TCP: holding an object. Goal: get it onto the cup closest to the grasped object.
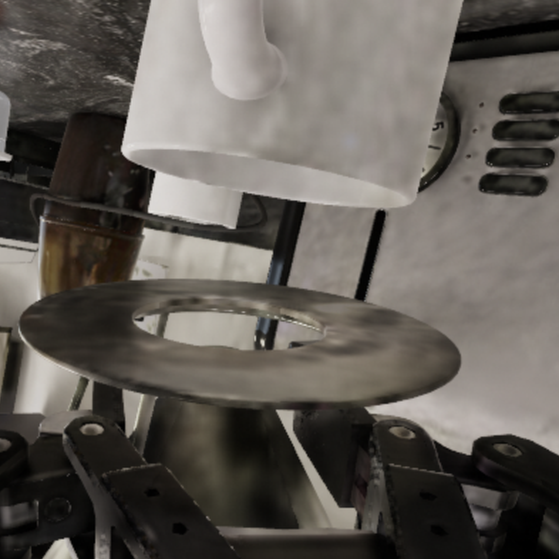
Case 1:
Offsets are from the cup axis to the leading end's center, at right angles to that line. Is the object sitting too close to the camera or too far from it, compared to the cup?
Too close
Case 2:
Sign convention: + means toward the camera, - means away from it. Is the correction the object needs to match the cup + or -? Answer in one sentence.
The correction is -.
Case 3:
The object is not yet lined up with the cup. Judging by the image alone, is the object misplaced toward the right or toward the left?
Toward the left
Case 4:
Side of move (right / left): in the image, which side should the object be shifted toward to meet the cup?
Right
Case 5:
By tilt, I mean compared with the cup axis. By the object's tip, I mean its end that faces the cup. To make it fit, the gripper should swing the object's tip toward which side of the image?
Right
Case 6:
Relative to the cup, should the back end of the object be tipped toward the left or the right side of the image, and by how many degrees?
Toward the left side, 7.5 degrees
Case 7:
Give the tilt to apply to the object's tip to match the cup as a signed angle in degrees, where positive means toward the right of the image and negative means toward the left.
+7.5°
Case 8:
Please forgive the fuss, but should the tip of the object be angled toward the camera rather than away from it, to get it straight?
No
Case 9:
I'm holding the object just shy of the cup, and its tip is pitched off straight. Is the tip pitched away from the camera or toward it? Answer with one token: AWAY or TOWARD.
TOWARD
